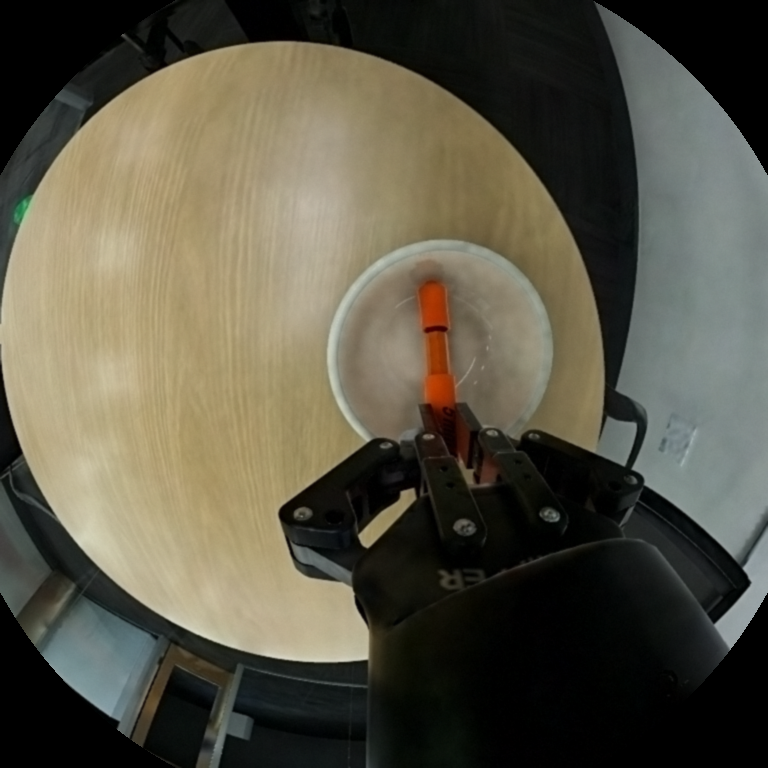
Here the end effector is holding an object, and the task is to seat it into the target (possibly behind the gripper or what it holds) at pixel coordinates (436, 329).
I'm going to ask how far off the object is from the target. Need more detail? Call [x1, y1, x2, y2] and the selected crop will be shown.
[370, 290, 490, 410]
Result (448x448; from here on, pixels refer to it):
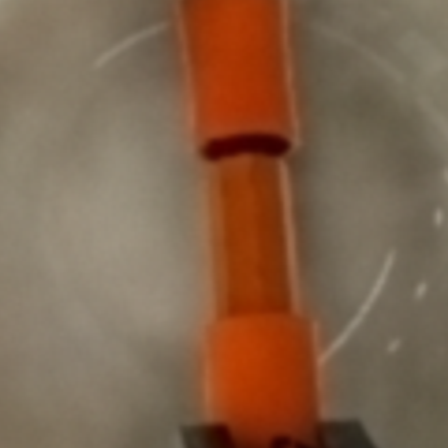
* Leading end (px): (246, 169)
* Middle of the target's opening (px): (246, 149)
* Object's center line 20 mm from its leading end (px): (256, 285)
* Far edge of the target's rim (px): (248, 163)
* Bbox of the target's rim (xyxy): [202, 133, 291, 163]
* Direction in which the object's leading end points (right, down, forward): [-0.02, -0.97, 0.24]
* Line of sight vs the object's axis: 68 deg
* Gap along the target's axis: 3 mm
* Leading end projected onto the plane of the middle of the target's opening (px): (245, 150)
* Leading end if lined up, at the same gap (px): (248, 168)
